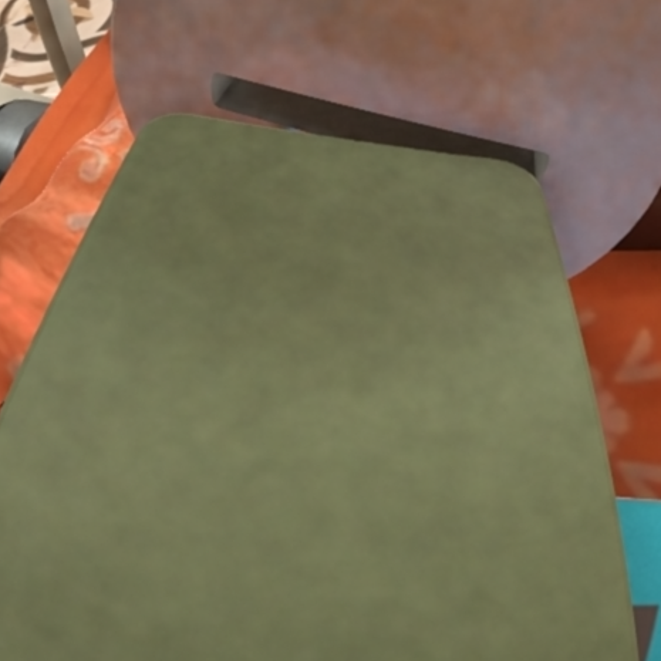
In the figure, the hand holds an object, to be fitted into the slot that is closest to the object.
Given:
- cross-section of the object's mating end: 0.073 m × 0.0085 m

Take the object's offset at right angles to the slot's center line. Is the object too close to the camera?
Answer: Yes.
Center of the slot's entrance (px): (374, 131)
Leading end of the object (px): (343, 152)
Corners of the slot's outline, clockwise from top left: (211, 70), (552, 154), (538, 187), (211, 105)
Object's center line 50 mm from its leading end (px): (317, 405)
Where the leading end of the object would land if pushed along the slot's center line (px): (360, 108)
